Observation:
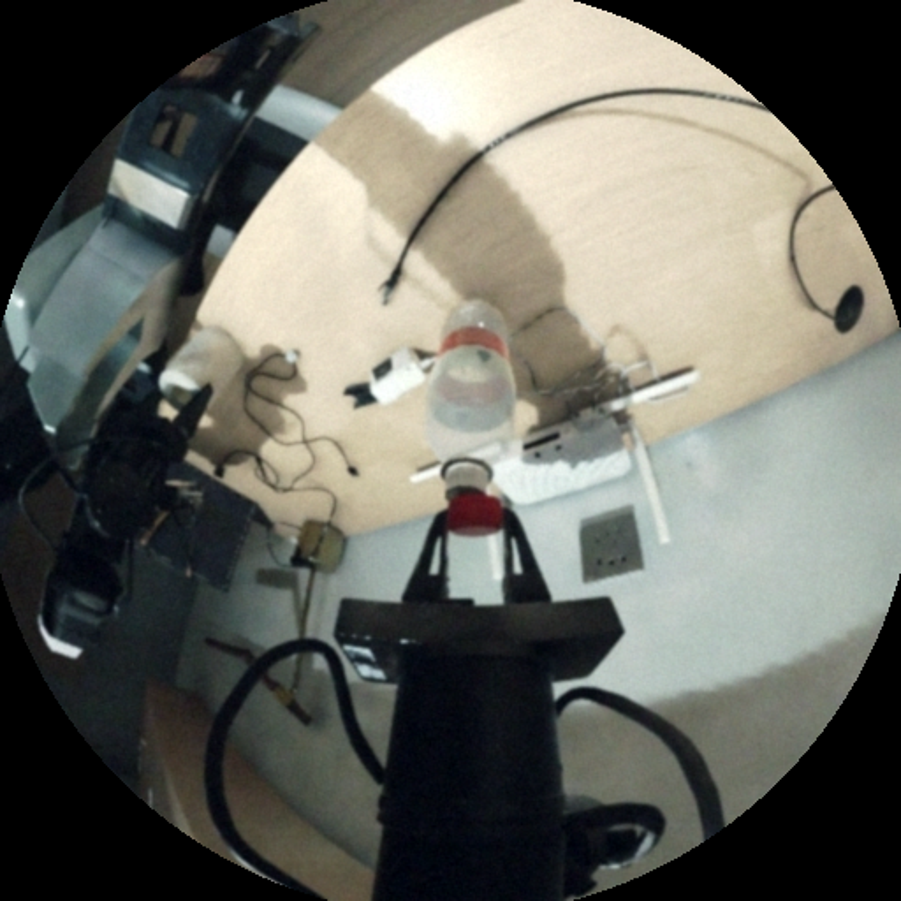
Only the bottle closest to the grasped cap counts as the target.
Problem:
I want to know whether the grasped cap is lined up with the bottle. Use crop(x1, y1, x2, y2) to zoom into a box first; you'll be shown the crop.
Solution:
crop(400, 380, 580, 560)
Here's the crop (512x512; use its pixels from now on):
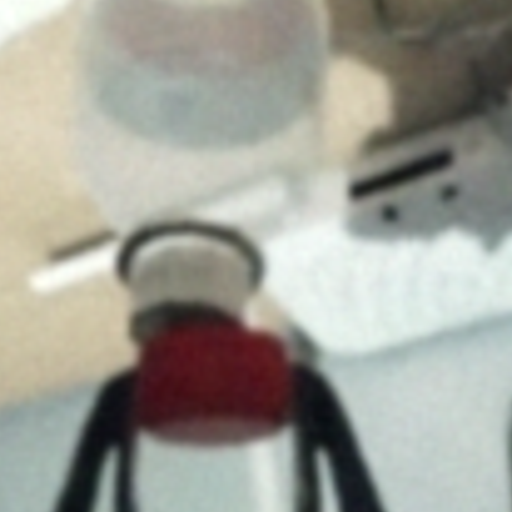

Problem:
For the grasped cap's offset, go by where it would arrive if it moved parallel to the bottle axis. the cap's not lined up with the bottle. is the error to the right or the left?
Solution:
to the right

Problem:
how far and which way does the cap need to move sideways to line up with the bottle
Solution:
5.5 mm left

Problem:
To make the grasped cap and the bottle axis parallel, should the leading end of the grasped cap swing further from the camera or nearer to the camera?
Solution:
further

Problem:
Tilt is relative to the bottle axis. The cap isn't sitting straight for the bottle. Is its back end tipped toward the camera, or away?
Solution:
Away

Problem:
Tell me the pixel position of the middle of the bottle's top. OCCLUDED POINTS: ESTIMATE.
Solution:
[186, 333]

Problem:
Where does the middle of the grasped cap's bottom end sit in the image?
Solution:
[212, 351]

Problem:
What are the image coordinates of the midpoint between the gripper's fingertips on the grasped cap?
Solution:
[213, 387]

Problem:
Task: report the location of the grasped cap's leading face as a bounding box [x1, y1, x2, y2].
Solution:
[136, 325, 288, 373]

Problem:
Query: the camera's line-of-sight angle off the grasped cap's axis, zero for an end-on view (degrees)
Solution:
72°

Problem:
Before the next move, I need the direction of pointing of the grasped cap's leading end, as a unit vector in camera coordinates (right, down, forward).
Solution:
[0.00, -0.89, 0.46]

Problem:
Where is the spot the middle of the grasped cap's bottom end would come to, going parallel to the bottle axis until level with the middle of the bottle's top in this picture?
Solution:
[213, 329]

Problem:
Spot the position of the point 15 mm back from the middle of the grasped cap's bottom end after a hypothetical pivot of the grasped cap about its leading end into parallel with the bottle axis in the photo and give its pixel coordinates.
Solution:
[209, 418]
